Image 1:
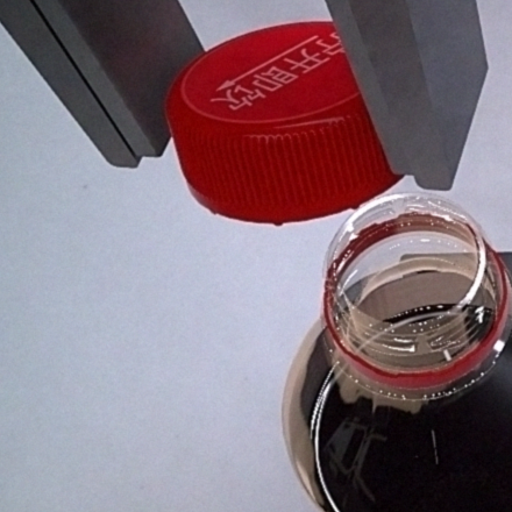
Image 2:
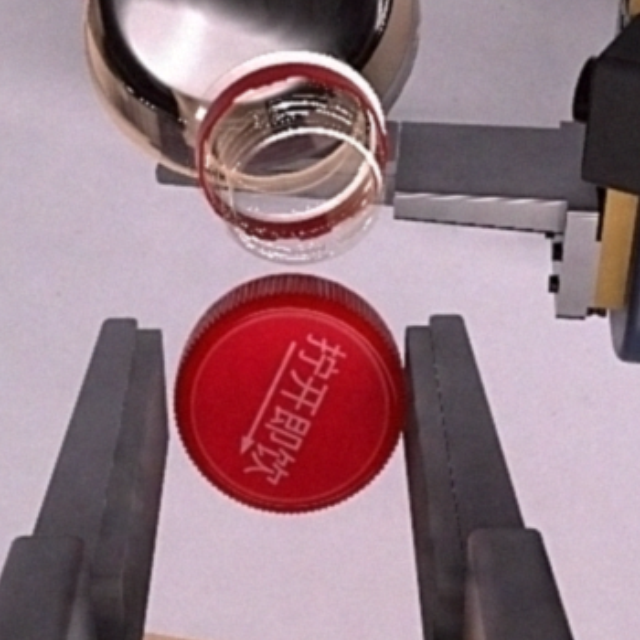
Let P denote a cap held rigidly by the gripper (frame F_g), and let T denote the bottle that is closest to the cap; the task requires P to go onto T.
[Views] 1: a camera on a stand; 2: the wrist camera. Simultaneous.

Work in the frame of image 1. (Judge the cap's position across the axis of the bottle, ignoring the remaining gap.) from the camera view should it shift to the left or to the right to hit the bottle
to the right

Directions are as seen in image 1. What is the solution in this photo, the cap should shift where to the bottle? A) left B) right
B

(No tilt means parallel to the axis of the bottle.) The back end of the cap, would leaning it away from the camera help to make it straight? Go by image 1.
No

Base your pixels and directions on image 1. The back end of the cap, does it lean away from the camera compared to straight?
Yes

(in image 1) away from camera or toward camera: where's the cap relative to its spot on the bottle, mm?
toward camera, 2 mm

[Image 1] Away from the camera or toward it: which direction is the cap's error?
Toward the camera.

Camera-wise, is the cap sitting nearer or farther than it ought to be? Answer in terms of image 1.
nearer
